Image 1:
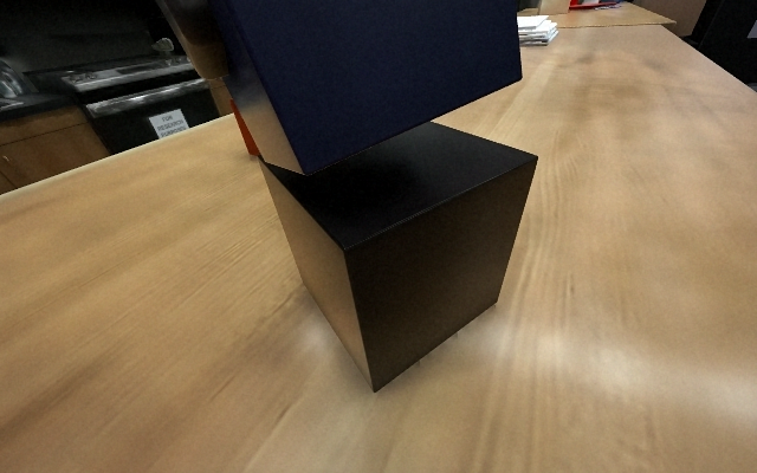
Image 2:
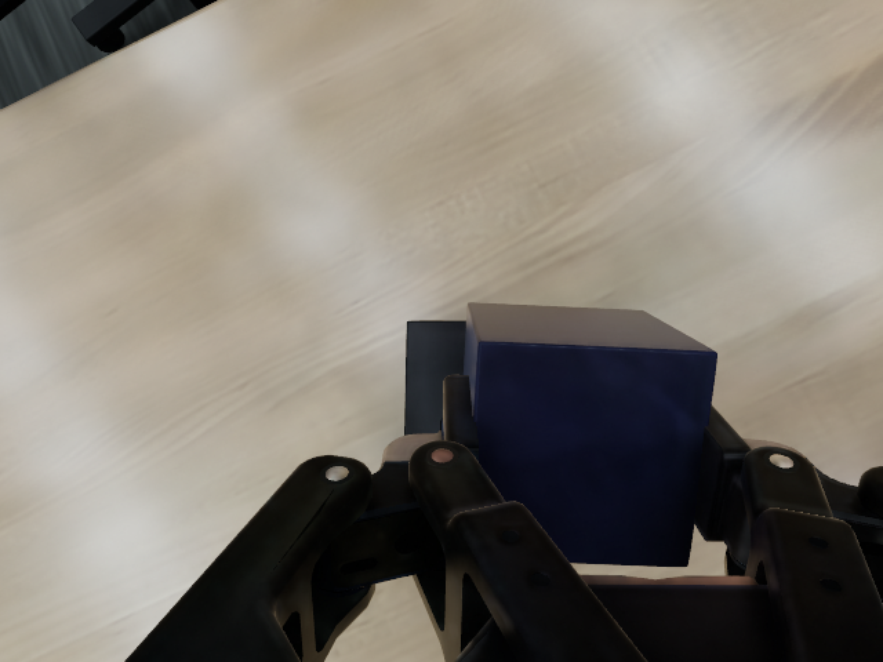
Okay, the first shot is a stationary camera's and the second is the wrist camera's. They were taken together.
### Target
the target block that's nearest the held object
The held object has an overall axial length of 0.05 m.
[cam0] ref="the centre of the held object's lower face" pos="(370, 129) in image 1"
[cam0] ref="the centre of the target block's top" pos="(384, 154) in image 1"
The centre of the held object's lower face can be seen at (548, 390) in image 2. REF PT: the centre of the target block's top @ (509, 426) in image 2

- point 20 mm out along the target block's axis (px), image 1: (379, 85)
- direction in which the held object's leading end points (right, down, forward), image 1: [0.32, 0.84, 0.43]
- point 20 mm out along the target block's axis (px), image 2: (510, 429)
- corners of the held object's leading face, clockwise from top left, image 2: (467, 301), (644, 309), (625, 473), (458, 466)
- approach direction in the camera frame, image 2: [0.09, 0.09, 0.99]
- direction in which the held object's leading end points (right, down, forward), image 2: [0.00, -0.21, 0.98]
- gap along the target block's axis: 13.4 mm
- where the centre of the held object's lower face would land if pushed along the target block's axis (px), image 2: (545, 390)
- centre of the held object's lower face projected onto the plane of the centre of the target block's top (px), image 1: (375, 177)
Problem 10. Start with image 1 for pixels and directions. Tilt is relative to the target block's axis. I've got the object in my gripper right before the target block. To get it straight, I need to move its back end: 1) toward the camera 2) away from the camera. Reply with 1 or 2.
1
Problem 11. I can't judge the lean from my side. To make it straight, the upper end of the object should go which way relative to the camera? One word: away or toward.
toward
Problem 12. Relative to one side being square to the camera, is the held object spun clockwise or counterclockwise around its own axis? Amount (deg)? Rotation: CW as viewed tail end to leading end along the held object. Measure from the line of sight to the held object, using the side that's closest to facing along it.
26 degrees counterclockwise
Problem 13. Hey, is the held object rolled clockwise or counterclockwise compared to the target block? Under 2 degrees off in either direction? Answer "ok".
clockwise
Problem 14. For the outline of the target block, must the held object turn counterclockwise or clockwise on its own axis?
counterclockwise
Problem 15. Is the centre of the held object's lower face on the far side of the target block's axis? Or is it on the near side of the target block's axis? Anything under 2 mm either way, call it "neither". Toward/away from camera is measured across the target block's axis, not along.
near side
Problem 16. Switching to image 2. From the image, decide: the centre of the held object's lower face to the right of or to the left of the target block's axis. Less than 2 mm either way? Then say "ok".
right
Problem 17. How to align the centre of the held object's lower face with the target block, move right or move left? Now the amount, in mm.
11.0 mm left
